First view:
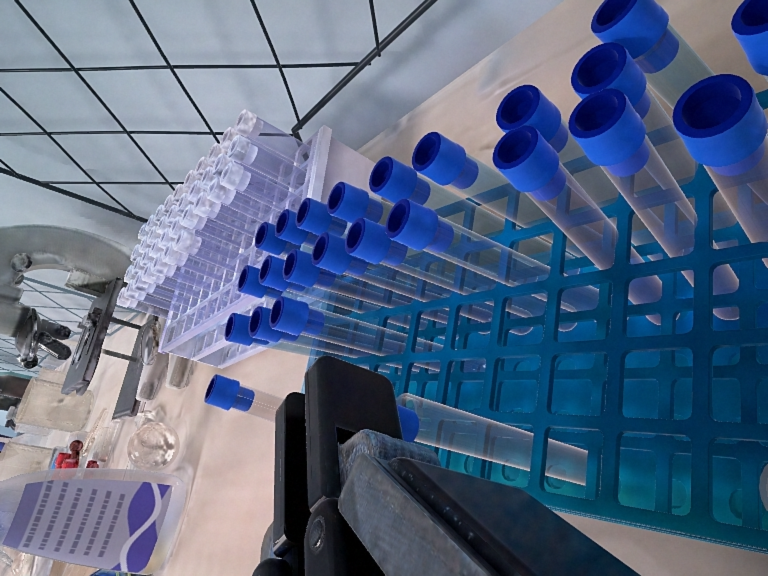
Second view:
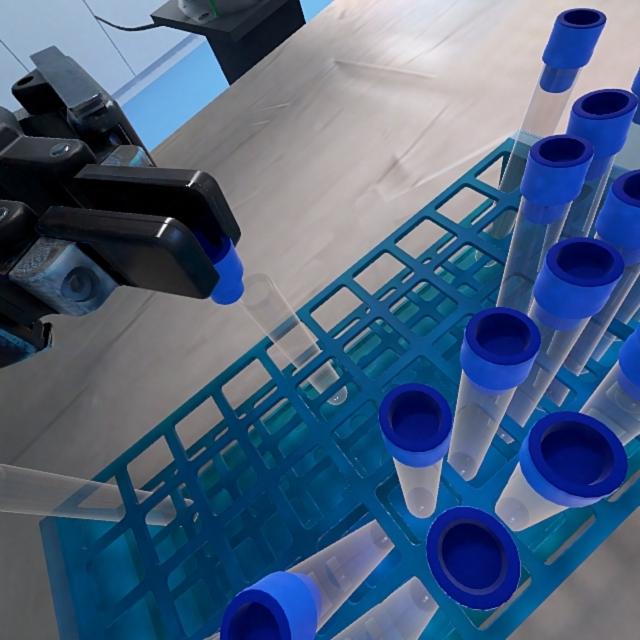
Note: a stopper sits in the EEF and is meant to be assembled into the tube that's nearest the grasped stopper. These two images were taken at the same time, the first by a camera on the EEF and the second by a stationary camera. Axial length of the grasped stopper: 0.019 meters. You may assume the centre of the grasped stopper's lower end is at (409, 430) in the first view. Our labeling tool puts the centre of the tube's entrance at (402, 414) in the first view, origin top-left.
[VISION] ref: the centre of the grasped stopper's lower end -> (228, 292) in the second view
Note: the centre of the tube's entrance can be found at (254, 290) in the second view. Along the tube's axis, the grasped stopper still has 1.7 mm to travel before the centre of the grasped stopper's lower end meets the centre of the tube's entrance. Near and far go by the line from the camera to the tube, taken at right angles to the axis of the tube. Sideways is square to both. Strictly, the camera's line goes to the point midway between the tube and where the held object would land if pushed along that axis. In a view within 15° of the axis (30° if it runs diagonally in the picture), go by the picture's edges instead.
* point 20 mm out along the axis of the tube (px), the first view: (343, 397)
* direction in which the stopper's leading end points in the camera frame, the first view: [0.84, 0.40, 0.37]
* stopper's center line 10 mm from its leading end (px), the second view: (216, 270)
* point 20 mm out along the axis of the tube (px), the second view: (217, 245)
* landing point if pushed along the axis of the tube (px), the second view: (231, 295)
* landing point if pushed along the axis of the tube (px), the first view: (414, 431)
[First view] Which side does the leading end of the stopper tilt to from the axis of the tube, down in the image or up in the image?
down
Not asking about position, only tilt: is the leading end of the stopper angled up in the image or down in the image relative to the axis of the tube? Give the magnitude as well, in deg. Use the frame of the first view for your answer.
4° down
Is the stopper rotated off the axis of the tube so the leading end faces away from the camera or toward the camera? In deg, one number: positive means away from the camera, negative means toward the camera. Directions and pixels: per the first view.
-10
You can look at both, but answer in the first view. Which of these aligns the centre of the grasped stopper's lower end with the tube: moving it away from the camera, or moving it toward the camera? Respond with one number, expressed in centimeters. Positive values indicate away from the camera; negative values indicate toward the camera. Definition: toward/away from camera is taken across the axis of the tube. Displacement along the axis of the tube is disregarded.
0.64
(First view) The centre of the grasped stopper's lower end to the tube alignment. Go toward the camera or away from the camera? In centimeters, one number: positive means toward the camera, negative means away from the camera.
-0.64
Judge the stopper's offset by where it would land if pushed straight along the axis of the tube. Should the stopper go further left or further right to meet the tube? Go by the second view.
right
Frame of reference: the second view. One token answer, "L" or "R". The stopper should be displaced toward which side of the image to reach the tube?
R
